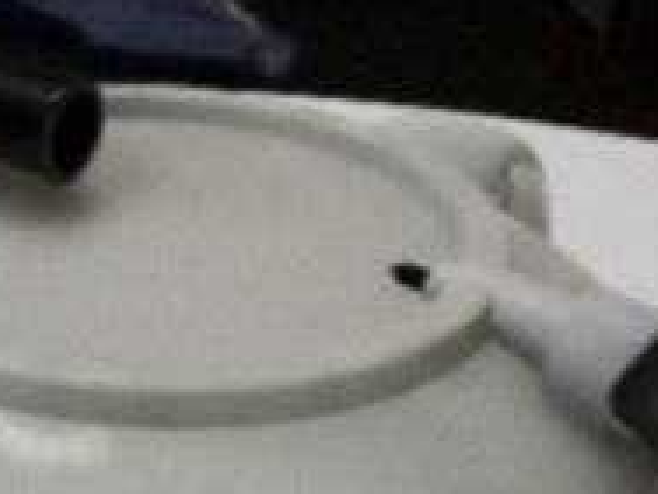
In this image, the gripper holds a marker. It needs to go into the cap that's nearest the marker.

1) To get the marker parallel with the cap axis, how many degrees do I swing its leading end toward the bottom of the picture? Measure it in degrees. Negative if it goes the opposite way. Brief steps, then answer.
Leading end at (387, 266)
10 mm back along its center line: (498, 312)
If it were straight, that would be at (501, 301)
The difference has a component of 11.1 px toward the bottom of the picture
At about 12.29 px/mm, that's 11.1 / 12.29 = 0.9 mm
Its rear end leans asin(0.9 / 10) = 5° that way, so its leading end points toward the top of the picture
Answer: +5
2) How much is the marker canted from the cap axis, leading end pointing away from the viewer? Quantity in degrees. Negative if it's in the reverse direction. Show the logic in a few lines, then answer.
Leading end at (387, 266)
10 mm back along its center line: (498, 312)
If it were straight, that would be at (501, 301)
The difference has a component of 1.8 px away from the viewer
At about 3.69 px/mm, that's 1.8 / 3.69 = 0.5 mm
Its rear end leans asin(0.5 / 10) = 3° that way, so its leading end points toward the viewer
Answer: -3
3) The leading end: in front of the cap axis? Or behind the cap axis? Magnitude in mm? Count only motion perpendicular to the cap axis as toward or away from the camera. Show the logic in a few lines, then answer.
Leading end at (387, 266), cap at (74, 132)
Gap along the axis ≈ 28.9 mm
Pushed straight in, it lands at (105, 180)
Its miss has a component of 43.5 px away from the viewer
Scale that way ≈ 5.43 px/mm
Offset = 43.5 / 5.43 = 8.0 mm
Answer: 8.0 mm behind
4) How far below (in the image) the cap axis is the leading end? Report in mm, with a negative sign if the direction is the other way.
+3.4
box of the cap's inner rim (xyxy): [50, 93, 98, 172]
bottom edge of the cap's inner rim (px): (62, 172)
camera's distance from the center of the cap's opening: 15.8 cm
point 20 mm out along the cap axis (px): (270, 189)
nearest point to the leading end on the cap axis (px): (367, 217)
